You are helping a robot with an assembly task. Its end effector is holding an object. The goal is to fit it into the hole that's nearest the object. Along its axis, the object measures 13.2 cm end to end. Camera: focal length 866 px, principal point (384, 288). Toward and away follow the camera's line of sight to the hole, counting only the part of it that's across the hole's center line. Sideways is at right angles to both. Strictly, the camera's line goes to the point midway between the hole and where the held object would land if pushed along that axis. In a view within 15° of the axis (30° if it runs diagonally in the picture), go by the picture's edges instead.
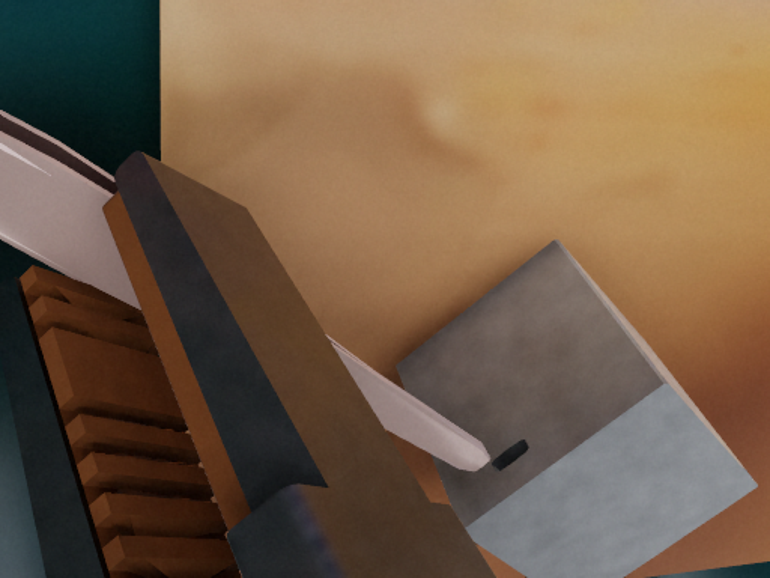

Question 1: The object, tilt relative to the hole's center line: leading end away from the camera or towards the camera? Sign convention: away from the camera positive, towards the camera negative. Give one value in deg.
4.5
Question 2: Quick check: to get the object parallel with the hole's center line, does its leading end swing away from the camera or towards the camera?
Towards
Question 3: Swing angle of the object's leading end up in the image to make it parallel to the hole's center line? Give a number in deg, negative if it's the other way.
-4.0
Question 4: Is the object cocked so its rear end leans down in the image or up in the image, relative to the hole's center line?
Down
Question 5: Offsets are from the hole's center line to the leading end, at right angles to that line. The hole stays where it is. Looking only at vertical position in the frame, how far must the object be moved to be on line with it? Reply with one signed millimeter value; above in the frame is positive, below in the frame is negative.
+3.7 mm
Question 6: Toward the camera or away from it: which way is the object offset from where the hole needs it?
Away
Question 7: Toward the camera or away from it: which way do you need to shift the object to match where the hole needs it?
Toward
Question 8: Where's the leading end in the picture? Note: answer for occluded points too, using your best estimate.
(480, 461)
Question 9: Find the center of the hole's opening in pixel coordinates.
(510, 455)
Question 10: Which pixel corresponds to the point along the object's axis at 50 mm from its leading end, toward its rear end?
(259, 326)
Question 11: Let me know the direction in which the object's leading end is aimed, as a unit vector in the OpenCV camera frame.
[0.61, 0.46, 0.65]
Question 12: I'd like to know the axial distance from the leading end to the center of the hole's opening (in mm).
3.7 mm
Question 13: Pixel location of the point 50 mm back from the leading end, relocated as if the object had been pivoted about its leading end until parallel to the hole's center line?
(263, 292)
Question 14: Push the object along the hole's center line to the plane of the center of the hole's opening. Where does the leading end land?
(492, 471)
